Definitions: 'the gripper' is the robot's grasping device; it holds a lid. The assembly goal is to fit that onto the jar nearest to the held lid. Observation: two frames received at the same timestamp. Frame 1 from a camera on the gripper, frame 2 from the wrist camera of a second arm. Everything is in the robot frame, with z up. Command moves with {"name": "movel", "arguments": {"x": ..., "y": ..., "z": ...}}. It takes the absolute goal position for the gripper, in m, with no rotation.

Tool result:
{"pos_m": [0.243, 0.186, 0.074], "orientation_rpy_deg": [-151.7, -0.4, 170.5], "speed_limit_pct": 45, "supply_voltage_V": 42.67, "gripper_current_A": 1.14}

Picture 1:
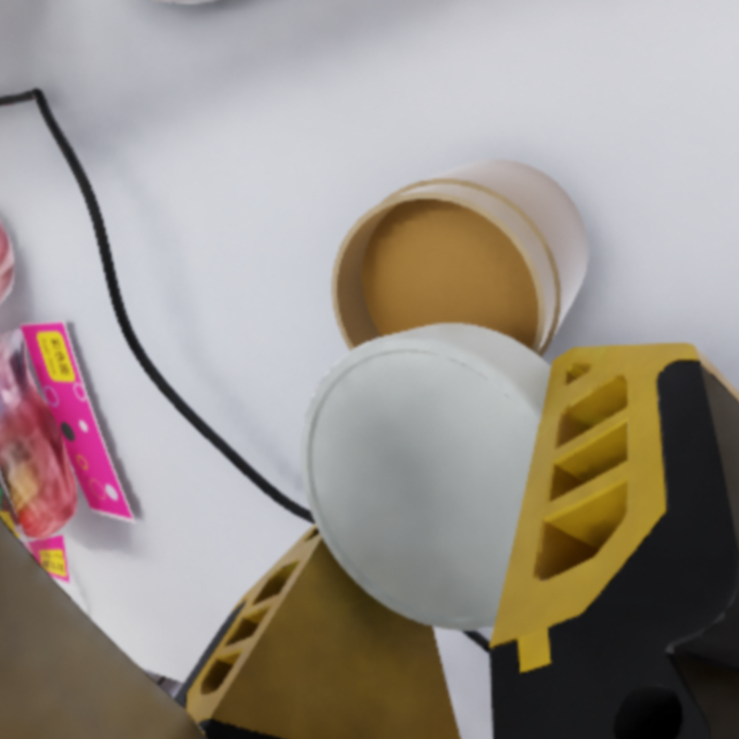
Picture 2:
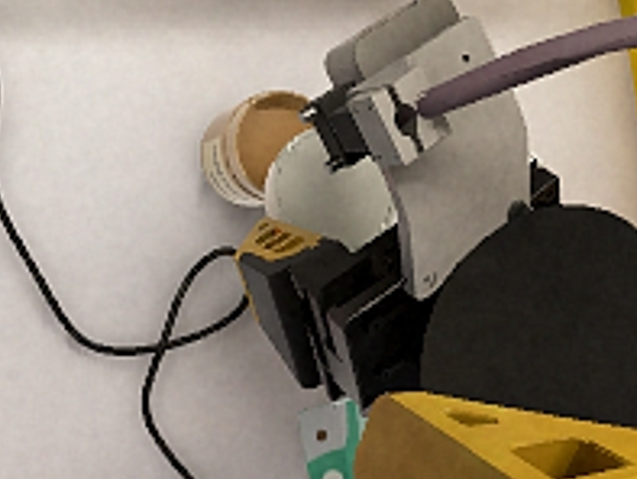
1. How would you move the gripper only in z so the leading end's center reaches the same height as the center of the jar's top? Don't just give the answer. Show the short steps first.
Now at [0.243, 0.186, 0.074]
Move by [0.000, 0.000, -0.023]
x: 0.243 + 0.000 = 0.243
y: 0.186 + 0.000 = 0.186
z: 0.074 - 0.023 = 0.051
Answer: {"name": "movel", "arguments": {"x": 0.243, "y": 0.186, "z": 0.051}}

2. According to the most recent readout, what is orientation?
[-151.7, -0.4, 170.5]

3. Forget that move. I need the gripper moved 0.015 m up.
{"name": "movel", "arguments": {"x": 0.243, "y": 0.186, "z": 0.089}}
